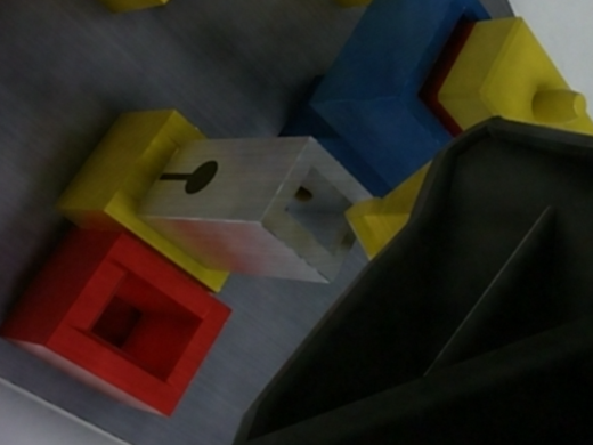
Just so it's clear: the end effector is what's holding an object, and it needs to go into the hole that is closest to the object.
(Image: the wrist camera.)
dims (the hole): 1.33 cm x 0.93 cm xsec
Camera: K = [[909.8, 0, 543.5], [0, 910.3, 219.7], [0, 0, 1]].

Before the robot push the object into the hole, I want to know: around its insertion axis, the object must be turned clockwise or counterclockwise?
Counterclockwise
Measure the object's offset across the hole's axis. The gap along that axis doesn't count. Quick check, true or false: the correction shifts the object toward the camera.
True
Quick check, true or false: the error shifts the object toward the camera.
False
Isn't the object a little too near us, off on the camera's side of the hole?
No
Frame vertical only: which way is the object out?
Toward the bottom
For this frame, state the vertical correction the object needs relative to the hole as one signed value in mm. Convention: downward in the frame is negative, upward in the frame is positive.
+3.8 mm
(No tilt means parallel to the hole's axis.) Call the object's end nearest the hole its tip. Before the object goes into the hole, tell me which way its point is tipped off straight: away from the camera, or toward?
Away
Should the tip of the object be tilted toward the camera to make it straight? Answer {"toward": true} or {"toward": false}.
{"toward": true}
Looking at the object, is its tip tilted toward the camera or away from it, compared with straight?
away
